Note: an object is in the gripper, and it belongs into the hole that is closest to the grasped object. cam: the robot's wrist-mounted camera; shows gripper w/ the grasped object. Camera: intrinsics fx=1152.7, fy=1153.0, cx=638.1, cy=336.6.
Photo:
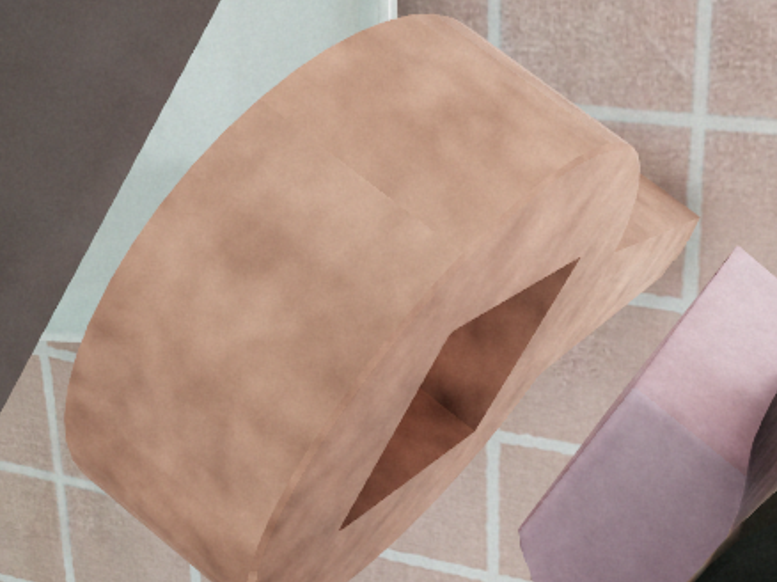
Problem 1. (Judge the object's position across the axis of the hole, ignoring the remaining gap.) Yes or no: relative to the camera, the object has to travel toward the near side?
No
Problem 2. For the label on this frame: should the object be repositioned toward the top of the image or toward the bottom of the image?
Bottom
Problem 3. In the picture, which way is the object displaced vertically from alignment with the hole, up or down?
Up
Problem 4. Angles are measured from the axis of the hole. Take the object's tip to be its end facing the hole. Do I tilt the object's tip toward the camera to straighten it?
No.
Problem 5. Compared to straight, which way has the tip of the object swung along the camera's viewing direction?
Toward the camera
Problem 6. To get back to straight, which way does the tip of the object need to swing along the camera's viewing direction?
Away from the camera
